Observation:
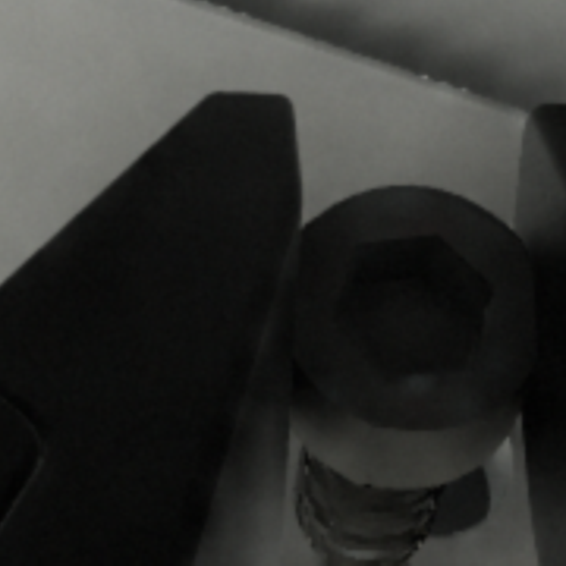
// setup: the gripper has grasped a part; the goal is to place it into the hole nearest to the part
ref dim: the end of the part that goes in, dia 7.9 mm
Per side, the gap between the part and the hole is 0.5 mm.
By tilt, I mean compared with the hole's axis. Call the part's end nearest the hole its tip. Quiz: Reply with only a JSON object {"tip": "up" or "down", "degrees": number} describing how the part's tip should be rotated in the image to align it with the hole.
{"tip": "up", "degrees": 9}

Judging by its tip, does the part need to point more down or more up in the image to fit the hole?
up

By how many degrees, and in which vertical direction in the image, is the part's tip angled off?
9° down

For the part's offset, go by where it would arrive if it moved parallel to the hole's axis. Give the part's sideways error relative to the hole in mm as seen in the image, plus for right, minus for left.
-4.7 mm

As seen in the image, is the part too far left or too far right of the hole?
Too far left

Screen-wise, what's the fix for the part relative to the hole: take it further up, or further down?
Take it further up on the screen.

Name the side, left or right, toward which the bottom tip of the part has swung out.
left
